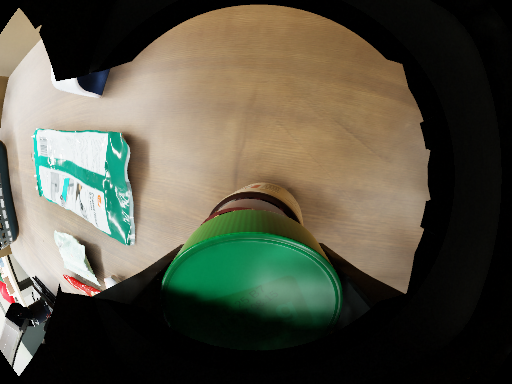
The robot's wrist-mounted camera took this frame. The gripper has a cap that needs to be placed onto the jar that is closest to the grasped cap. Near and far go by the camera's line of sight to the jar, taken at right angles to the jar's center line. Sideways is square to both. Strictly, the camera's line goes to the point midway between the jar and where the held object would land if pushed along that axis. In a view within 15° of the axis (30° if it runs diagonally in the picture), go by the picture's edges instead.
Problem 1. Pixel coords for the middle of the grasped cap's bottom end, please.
[251, 281]
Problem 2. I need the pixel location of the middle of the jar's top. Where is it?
[242, 260]
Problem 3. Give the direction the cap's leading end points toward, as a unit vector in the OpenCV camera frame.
[0.00, -0.18, 0.98]
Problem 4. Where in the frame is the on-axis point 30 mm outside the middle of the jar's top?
[225, 293]
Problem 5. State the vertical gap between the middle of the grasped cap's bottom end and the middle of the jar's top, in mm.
18.7 mm
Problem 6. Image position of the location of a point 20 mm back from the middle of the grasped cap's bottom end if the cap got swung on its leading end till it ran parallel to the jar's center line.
[241, 309]
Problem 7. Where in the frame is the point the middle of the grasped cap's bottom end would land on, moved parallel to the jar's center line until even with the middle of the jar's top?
[259, 262]
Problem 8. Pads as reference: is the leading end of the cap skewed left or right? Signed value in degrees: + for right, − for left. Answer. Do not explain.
0.0
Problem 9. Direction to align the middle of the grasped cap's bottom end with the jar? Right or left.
Left
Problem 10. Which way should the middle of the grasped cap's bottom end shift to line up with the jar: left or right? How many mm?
Left, 8.3 mm
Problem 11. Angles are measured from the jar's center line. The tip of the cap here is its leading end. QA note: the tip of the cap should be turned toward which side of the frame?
Right
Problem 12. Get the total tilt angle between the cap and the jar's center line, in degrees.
10.8°
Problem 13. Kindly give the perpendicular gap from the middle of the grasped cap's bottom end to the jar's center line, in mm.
8.8 mm
